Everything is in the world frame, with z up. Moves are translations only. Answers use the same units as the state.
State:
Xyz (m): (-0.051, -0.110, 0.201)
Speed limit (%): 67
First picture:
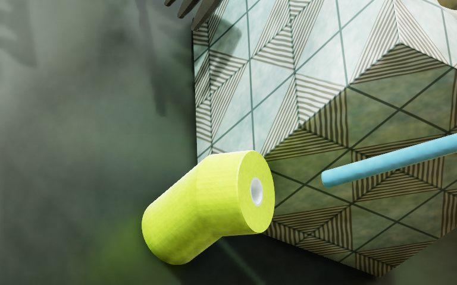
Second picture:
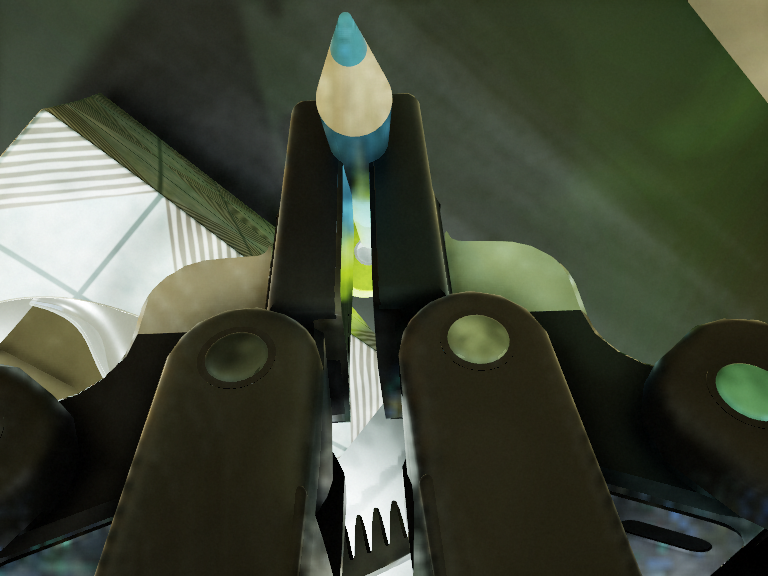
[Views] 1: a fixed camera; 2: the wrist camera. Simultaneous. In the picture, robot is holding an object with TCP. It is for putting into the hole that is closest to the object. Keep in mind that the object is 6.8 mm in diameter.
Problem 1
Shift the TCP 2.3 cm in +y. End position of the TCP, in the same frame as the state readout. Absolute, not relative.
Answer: (-0.051, -0.087, 0.201)
